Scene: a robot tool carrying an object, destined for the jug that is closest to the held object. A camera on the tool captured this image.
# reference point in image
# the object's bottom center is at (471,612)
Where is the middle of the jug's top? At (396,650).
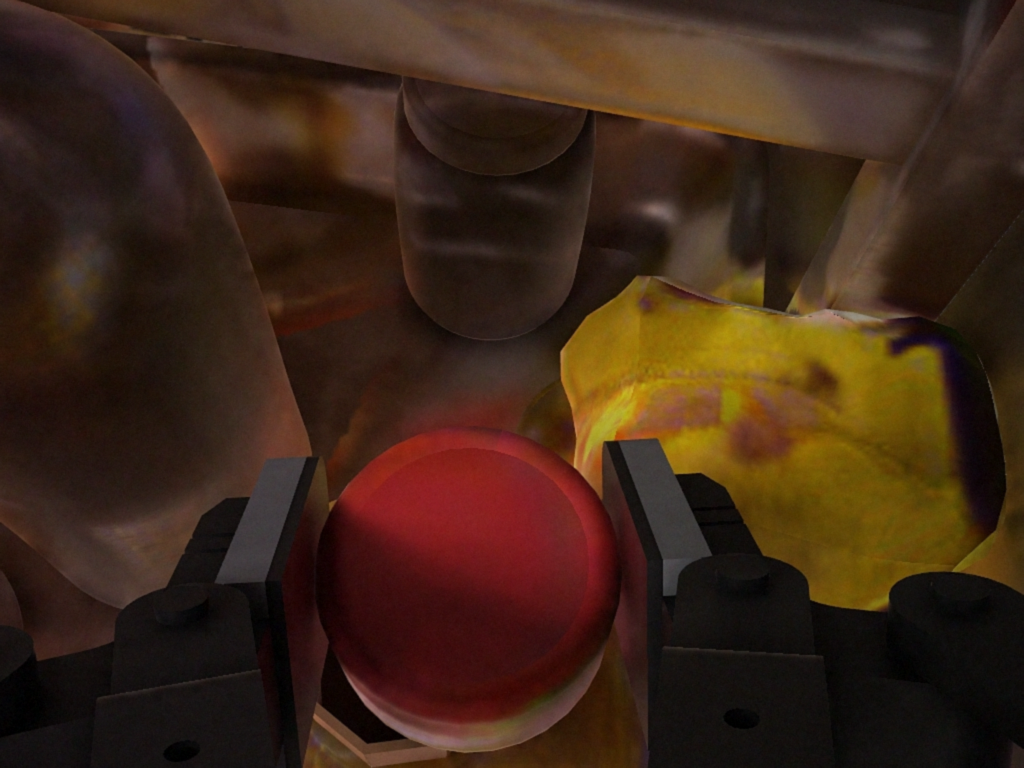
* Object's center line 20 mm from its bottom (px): (469,566)
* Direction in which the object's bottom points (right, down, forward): [-0.02, 0.44, 0.90]
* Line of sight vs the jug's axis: 12 degrees
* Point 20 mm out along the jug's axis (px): (388,620)
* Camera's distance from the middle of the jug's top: 18.5 cm
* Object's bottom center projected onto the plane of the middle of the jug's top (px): (471,647)
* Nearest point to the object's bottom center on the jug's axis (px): (387,616)
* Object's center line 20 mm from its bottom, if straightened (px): (472,573)
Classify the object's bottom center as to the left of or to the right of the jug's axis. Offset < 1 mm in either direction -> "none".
Right
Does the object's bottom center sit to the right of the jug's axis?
Yes
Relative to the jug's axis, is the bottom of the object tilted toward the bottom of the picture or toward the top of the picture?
Down
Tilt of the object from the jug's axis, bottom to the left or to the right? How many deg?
Right, 1 degree
